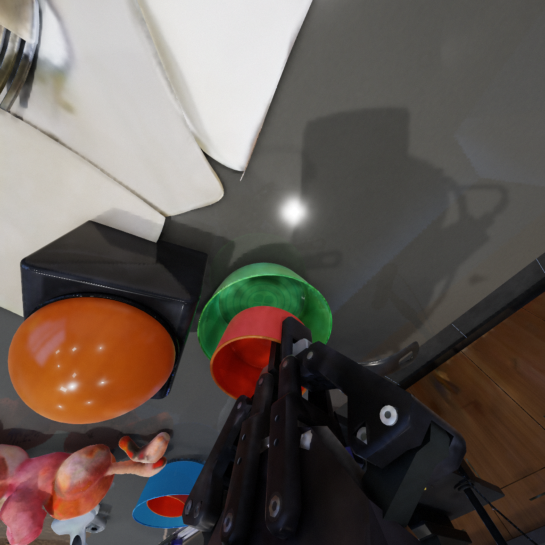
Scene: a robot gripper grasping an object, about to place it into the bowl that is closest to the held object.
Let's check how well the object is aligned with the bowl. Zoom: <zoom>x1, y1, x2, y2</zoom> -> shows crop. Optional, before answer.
<zoom>150, 190, 400, 440</zoom>
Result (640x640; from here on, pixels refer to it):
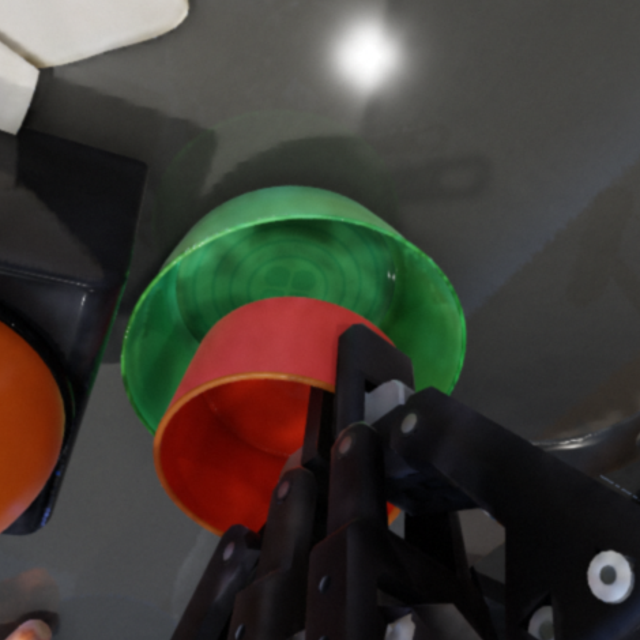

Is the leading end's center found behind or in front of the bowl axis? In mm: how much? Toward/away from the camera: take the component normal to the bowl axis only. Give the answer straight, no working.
4.5 mm in front

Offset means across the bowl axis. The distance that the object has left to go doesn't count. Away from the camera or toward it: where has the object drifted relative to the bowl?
Toward it

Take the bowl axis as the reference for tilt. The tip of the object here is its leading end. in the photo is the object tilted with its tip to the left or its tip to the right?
right

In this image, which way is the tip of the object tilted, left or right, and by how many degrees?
Right, 15.4 degrees

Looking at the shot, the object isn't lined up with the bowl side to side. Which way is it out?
Right

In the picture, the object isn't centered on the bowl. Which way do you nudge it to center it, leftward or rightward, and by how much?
Leftward, 1.5 mm
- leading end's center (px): (306, 378)
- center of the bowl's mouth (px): (299, 365)
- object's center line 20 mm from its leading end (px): (295, 426)
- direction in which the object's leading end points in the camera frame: [0.14, -0.48, 0.86]
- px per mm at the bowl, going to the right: 2.9
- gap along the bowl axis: 11.3 mm
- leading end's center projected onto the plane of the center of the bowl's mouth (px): (302, 354)
